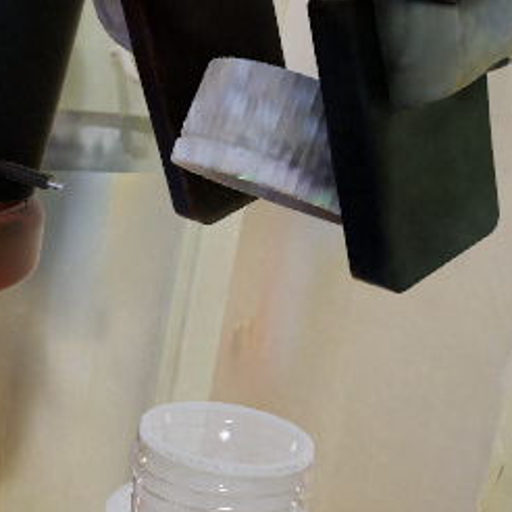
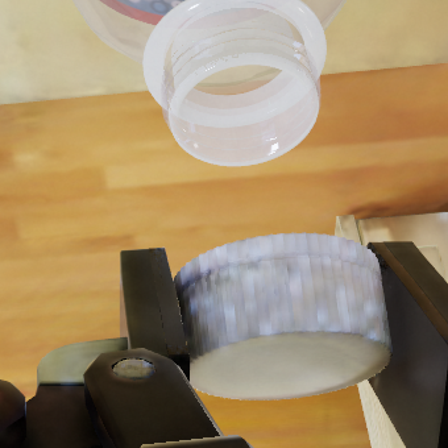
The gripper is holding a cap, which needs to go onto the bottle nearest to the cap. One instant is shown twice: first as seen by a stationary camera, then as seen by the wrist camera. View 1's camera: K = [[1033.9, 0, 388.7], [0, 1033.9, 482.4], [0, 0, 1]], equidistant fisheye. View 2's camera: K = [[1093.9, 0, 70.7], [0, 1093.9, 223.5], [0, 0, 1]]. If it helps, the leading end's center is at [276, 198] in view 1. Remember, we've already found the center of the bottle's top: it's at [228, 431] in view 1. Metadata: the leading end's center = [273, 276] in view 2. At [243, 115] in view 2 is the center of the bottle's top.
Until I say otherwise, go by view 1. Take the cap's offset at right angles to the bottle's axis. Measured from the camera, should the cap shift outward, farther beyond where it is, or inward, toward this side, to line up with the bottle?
Inward

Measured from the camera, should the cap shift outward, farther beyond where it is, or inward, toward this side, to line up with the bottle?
Inward

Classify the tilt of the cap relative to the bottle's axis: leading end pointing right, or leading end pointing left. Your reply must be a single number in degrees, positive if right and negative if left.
-9

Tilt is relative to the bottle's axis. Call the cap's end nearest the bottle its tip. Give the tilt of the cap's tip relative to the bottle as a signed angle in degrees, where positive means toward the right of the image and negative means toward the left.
-9°

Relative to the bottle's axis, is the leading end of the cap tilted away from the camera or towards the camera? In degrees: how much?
towards, 10°

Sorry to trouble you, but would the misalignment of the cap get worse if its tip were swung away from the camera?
No
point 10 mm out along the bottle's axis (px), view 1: [240, 364]
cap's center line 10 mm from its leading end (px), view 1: [302, 128]
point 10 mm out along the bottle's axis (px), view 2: [251, 158]
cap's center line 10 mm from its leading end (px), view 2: [282, 339]
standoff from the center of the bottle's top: 33.2 mm
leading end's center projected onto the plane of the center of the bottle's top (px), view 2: [247, 121]
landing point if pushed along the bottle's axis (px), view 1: [232, 429]

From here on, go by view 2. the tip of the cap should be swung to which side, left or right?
left

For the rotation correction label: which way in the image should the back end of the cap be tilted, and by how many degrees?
Right, 2°

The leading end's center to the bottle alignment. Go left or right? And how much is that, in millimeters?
left, 0.4 mm
